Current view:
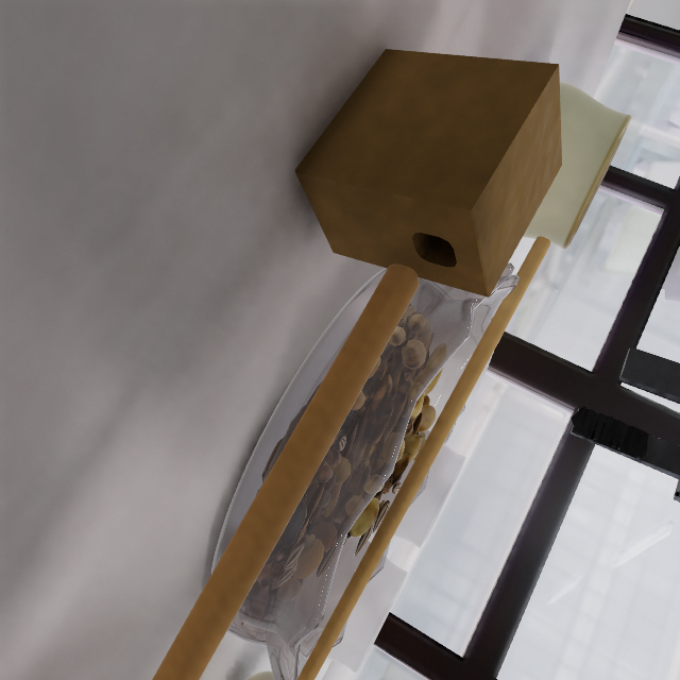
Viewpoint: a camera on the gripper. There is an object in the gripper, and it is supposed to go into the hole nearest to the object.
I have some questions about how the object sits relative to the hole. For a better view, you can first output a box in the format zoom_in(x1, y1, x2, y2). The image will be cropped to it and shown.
zoom_in(280, 170, 480, 370)
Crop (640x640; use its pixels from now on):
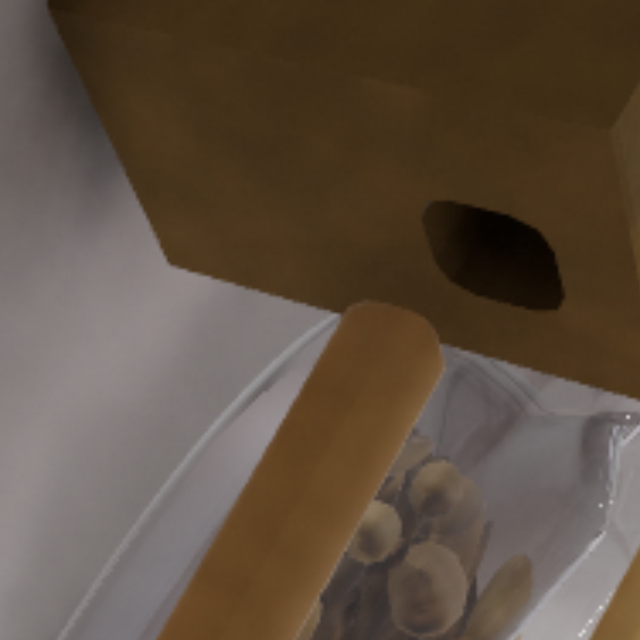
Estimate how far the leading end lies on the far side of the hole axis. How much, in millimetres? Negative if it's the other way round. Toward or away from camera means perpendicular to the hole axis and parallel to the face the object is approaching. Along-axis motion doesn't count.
2.0
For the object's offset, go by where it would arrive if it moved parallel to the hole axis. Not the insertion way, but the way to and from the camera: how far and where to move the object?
2.0 mm closer to the camera
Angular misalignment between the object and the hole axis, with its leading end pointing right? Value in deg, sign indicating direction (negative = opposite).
-2
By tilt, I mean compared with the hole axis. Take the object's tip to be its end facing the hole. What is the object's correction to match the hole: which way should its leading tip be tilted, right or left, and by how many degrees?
Right, 2 degrees
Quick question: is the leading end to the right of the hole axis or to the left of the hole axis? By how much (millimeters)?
Left, 2.7 mm
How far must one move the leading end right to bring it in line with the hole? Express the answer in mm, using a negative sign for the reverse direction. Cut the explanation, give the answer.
2.7
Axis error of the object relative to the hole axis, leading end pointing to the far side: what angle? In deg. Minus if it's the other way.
-2
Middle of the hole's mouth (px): x=492, y=256
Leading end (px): x=402, y=329
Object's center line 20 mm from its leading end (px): x=266, y=569
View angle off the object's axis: 64°
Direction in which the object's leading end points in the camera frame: [0.48, -0.82, 0.31]
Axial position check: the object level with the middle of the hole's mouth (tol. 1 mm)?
No
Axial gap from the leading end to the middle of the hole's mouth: 7.3 mm
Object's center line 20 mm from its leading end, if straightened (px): x=258, y=561
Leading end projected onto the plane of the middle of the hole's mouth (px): x=451, y=249
